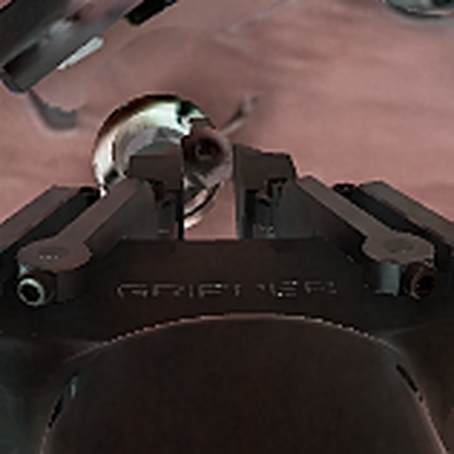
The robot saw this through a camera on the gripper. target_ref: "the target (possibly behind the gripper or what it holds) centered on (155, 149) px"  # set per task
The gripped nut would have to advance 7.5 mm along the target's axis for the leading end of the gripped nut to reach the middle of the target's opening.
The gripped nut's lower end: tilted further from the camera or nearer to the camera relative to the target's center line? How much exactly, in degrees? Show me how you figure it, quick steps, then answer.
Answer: Lower end at (204, 165)
10 mm back along its center line: (205, 149)
If it were straight, that would be at (201, 152)
The difference has a component of 1.4 px further from the camera
At about 3.41 px/mm, that's 1.4 / 3.41 = 0.4 mm
Its tail end leans asin(0.4 / 10) = 2° that way, so its lower end points nearer to the camera
Final answer: 2° nearer
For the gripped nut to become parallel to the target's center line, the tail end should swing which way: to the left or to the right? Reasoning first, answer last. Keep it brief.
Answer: Lower end at (204, 165)
10 mm back along its center line: (205, 149)
If it were straight, that would be at (201, 152)
The difference has a component of 5.4 px to the right
At about 3.71 px/mm, that's 5.4 / 3.71 = 1.5 mm
Its tail end leans asin(1.5 / 10) = 9° that way, so its lower end points to the left
Final answer: Left
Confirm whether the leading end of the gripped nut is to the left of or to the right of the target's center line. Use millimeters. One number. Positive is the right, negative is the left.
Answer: 11.9
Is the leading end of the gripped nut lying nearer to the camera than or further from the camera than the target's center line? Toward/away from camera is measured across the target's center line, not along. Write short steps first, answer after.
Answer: Lower end at (204, 165), target at (155, 149)
Gap along the axis ≈ 7.5 mm
Pushed straight in, it lands at (207, 174)
Its miss has a component of 40.9 px nearer to the camera
Scale that way ≈ 3.16 px/mm
Offset = 40.9 / 3.16 = 12.9 mm
Final answer: Nearer
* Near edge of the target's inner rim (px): (168, 187)
